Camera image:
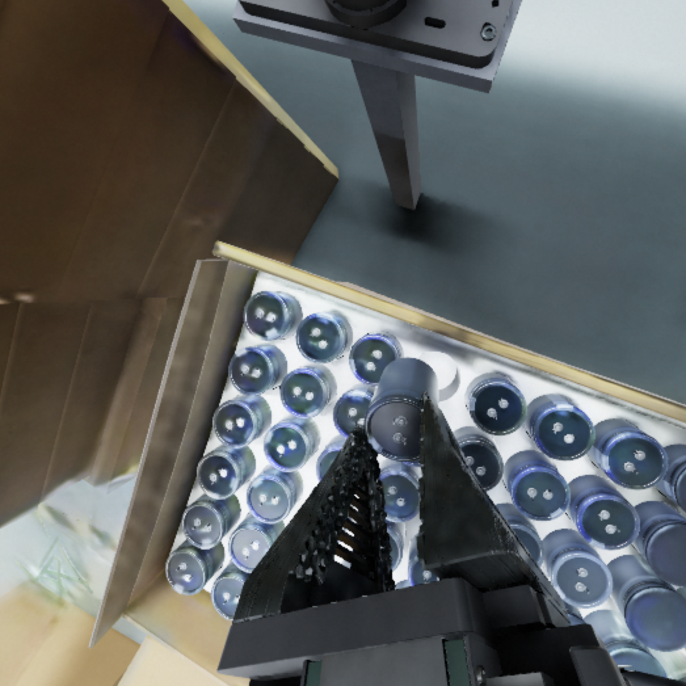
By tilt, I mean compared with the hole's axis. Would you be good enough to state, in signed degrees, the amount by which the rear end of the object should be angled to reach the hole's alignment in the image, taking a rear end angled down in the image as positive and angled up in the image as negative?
-13°
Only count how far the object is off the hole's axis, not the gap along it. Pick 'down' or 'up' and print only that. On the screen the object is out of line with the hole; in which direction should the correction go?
down
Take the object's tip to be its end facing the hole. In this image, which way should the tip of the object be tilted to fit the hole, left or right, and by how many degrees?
Left, 2 degrees
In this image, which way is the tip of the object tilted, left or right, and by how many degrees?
Right, 2 degrees
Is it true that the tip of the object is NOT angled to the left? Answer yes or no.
yes
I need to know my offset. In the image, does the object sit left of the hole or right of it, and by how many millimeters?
Left of it, 17 mm
